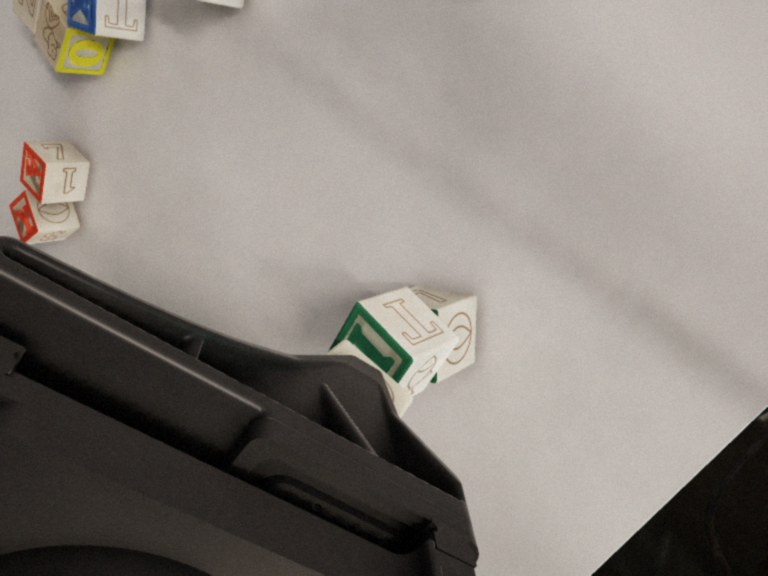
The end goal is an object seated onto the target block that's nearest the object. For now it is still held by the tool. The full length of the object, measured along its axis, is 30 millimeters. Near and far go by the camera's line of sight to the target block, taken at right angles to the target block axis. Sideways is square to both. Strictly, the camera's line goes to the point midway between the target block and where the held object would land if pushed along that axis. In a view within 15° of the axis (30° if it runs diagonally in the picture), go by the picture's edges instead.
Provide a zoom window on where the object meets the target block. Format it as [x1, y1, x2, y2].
[230, 250, 510, 530]
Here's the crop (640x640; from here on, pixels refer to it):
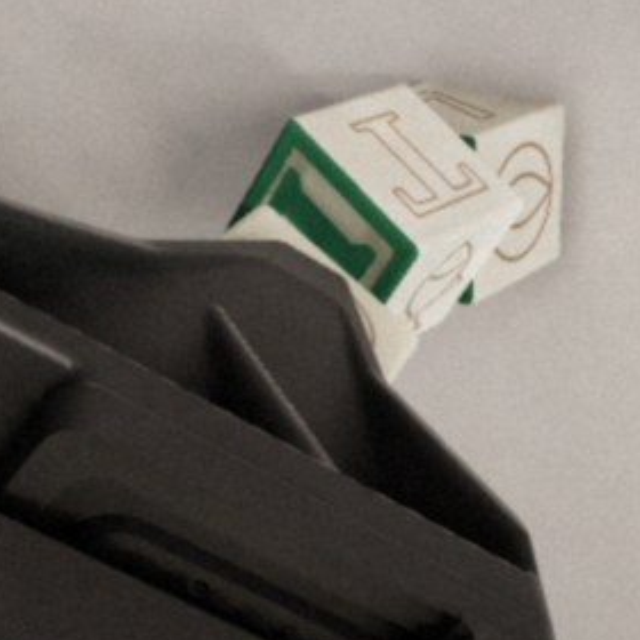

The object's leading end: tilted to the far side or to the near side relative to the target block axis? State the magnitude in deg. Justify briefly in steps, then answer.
Leading end at (284, 338)
10 mm back along its center line: (261, 363)
If it were straight, that would be at (238, 361)
The difference has a component of 16.4 px to the near side
At about 4.89 px/mm, that's 16.4 / 4.89 = 3.4 mm
Its rear end leans asin(3.4 / 10) = 20° that way, so its leading end points to the far side
Answer: Far side, 20°

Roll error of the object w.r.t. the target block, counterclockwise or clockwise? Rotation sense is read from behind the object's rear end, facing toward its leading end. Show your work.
Across its leading end, its midline runs from (207, 271) to (362, 406)
Matched to the target block, that would run from (204, 275) to (365, 402)
So it's rolled about 3° clockwise
Answer: Clockwise

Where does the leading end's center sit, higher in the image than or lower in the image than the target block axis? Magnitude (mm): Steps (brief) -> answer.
Leading end at (284, 338), target block at (309, 250)
Gap along the axis ≈ 12.9 mm
Pushed straight on, it lands at (338, 311)
Its miss has a component of 67.4 px toward the bottom of the picture
Scale that way ≈ 6.58 px/mm
Offset = 67.4 / 6.58 = 10.2 mm
Answer: Lower, 10.2 mm

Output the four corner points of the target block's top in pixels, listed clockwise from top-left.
(288, 114), (421, 252), (331, 383), (210, 249)

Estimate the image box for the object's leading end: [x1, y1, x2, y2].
[151, 198, 424, 474]

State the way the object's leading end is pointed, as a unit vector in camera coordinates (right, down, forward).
[0.28, -0.19, 0.94]

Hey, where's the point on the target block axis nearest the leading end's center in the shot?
(254, 274)
